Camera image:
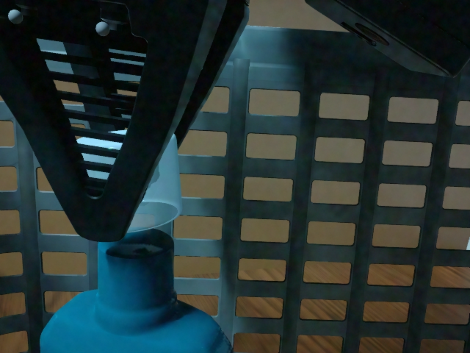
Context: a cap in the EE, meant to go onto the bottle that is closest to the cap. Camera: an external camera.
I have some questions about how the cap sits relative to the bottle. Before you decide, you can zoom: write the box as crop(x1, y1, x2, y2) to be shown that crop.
crop(70, 140, 220, 290)
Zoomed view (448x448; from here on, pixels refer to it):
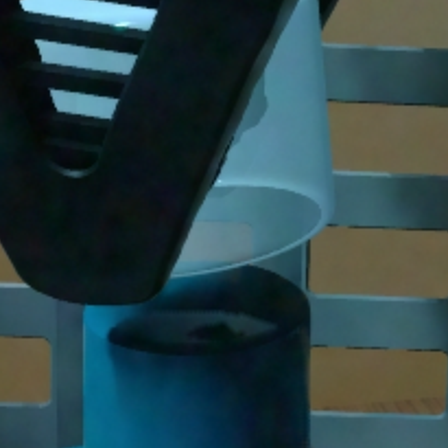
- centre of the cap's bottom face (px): (190, 226)
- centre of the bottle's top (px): (198, 298)
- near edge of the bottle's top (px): (198, 347)
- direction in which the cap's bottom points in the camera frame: [0.06, 0.97, 0.25]
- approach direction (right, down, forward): [-0.06, 0.96, 0.27]
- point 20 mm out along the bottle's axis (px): (197, 133)
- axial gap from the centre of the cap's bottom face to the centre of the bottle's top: 0.0095 m
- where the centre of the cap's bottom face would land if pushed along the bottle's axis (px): (190, 304)

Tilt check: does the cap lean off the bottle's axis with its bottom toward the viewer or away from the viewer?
toward

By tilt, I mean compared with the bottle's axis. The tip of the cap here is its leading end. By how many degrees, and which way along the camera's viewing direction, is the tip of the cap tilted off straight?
2° toward the camera

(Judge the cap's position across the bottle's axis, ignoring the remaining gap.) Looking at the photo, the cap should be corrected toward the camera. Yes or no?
No

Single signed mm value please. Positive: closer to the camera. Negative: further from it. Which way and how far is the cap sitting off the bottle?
1.7

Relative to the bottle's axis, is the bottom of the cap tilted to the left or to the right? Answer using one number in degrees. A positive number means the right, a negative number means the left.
6
